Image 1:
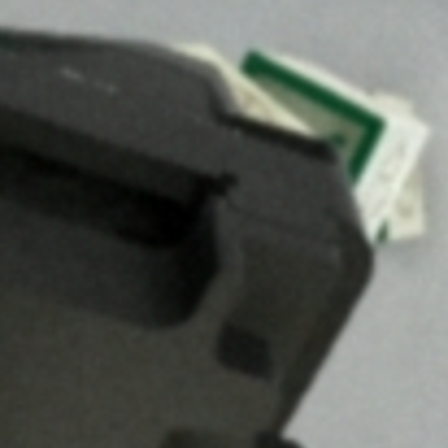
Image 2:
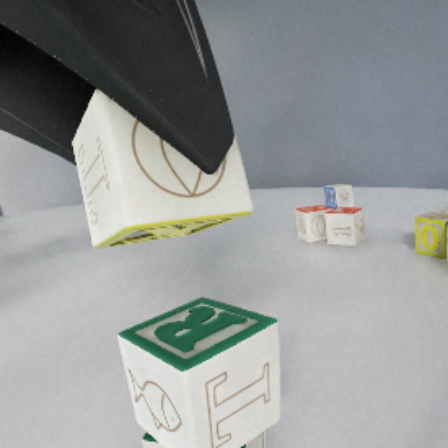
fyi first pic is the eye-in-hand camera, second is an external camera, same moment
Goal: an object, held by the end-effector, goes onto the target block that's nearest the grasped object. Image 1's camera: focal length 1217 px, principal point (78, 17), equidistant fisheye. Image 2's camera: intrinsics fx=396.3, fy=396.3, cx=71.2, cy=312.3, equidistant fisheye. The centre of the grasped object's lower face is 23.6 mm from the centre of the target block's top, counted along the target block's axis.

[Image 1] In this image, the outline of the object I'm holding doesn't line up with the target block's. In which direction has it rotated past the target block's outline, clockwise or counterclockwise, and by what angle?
Clockwise, 8°.
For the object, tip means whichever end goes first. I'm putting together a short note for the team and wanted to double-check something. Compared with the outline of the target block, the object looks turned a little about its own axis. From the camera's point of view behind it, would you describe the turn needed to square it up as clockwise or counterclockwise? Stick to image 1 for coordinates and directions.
Counterclockwise
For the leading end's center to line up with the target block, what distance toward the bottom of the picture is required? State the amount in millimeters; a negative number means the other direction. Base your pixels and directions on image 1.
-2
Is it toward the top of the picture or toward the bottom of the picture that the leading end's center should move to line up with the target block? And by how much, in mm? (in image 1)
up, 2 mm
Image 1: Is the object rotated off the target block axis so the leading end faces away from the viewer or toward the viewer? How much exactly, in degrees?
toward, 14°
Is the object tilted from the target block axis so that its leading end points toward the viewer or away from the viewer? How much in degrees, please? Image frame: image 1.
toward, 14°
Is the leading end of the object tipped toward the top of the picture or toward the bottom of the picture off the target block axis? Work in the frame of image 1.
up
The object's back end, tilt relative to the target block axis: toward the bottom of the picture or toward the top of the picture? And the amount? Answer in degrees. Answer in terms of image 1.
down, 8°
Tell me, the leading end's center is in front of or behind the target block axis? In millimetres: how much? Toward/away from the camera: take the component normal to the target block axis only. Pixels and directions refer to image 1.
0 mm
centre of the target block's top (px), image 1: (280, 158)
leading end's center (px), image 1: (228, 170)
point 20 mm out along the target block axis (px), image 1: (236, 156)
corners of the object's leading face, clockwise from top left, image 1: (205, 40), (339, 149), (251, 300), (132, 187)
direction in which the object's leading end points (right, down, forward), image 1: [0.69, -0.02, 0.72]
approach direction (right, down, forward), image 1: [0.50, 0.12, 0.86]
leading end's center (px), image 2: (168, 232)
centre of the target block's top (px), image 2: (194, 325)
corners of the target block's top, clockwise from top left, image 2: (114, 332), (202, 294), (280, 317), (182, 371)
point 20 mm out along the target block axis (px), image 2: (180, 246)
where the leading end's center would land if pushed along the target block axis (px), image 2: (186, 325)
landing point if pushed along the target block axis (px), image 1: (281, 171)
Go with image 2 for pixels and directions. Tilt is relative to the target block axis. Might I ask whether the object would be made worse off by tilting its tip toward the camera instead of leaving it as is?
Yes
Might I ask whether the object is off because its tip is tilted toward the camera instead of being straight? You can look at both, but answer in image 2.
Yes
